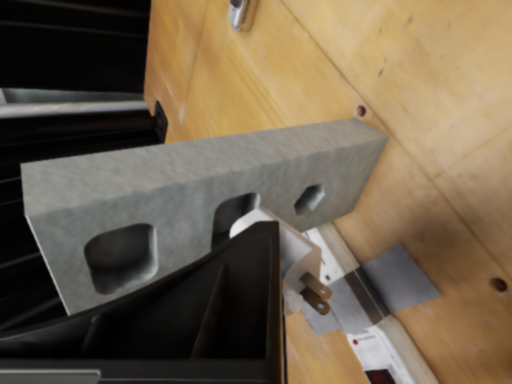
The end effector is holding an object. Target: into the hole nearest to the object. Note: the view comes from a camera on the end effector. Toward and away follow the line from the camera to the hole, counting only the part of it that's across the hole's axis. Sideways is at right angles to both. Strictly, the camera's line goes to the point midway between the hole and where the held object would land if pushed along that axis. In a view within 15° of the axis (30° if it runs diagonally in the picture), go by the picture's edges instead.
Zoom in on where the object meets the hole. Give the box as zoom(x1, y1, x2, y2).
zoom(180, 150, 400, 370)
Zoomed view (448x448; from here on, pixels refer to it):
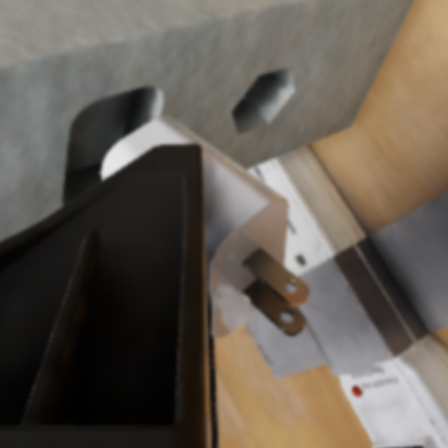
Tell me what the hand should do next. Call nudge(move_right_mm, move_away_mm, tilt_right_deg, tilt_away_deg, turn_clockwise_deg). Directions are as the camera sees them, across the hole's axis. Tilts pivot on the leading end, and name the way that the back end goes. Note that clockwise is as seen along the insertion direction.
nudge(-2.1, 0.7, -9, 4, 13)
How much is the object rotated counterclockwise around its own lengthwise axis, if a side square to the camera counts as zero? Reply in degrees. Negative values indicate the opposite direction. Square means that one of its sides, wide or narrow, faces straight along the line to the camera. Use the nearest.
-26
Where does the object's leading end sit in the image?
[145, 181]
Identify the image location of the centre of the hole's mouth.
[112, 151]
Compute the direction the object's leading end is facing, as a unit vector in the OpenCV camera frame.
[-0.64, -0.43, 0.64]
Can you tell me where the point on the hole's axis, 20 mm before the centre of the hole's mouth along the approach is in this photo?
[147, 196]
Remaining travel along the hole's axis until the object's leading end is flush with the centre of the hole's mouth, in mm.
16.1 mm
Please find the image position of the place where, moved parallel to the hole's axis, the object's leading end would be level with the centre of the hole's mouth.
[117, 146]
